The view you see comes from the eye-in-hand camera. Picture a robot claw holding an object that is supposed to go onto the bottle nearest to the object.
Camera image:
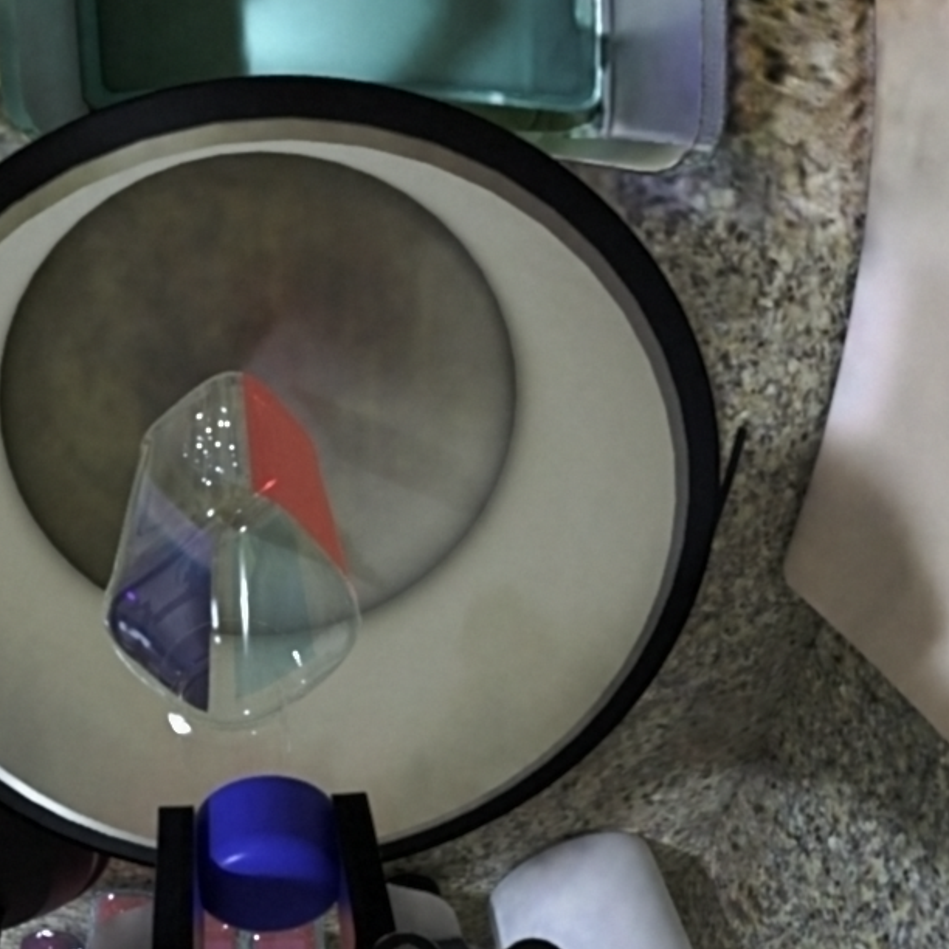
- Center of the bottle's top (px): (234, 749)
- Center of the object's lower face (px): (266, 826)
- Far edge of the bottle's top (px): (236, 785)
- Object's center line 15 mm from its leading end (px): (268, 879)
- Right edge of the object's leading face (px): (338, 822)
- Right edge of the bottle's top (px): (291, 746)
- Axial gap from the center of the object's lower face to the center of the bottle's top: 16.7 mm
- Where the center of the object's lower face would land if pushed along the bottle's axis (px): (263, 769)
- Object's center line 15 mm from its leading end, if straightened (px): (269, 883)
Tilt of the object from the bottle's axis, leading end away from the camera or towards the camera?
Away
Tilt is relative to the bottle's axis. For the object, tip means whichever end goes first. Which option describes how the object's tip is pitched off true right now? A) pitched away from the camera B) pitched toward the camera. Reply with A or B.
A
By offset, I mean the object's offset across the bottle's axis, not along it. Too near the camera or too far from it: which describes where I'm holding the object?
Too far from it.
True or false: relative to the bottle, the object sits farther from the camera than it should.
True
